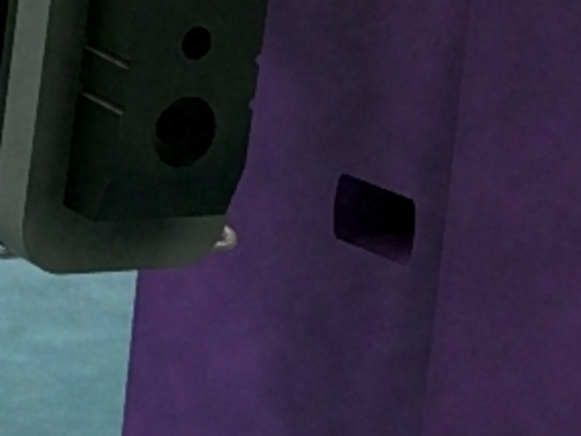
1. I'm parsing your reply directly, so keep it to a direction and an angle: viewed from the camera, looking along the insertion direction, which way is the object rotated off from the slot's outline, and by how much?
clockwise 8.1°
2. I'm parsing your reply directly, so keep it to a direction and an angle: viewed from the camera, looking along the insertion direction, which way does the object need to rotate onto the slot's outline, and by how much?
counterclockwise 8.1°
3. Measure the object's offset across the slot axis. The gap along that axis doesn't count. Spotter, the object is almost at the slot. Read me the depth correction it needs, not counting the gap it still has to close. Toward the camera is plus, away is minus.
+1 mm
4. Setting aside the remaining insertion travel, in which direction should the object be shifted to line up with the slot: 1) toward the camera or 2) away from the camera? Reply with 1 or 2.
1
